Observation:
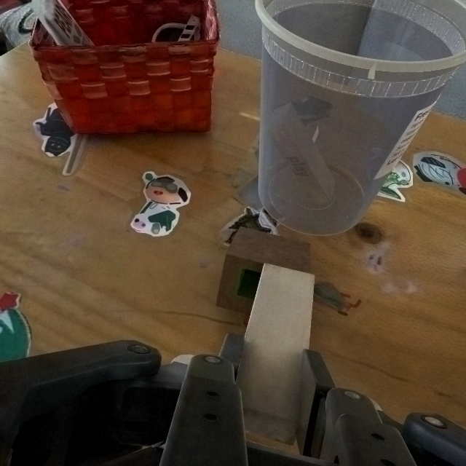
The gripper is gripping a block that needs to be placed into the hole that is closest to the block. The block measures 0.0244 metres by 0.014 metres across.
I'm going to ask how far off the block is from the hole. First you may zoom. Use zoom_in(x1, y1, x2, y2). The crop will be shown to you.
zoom_in(160, 180, 400, 420)
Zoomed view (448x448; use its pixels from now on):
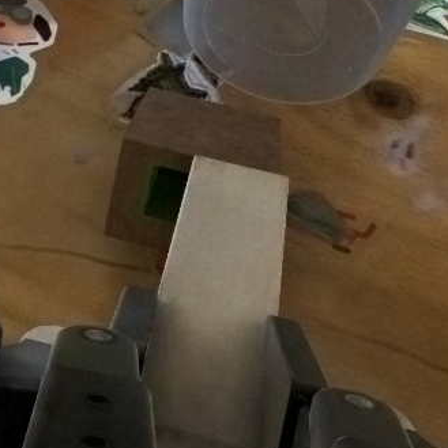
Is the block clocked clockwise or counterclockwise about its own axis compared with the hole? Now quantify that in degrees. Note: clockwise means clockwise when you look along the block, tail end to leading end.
counterclockwise, 1.3 deg
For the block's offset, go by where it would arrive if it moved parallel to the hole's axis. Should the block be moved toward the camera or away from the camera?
away from the camera
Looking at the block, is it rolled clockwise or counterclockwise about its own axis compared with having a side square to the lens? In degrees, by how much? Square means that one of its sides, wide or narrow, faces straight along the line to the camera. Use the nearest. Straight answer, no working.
clockwise, 3.5 deg
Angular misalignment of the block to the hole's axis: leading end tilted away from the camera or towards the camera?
towards
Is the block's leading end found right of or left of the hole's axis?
right
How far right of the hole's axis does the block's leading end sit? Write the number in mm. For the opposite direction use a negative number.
+9.9
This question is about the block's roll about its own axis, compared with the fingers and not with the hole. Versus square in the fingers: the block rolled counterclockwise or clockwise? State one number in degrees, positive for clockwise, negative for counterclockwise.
-0.8
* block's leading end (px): [236, 185]
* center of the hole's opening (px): [194, 202]
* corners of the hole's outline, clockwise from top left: [153, 164], [249, 188], [235, 239], [142, 214]
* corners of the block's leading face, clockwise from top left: [194, 153], [289, 175], [277, 216], [186, 194]
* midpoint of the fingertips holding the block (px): [204, 353]
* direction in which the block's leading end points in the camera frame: [0.22, -0.53, 0.82]
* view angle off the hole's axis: 27.9 deg
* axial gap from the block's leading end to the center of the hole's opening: 4.6 mm
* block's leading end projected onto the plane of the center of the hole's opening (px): [237, 177]
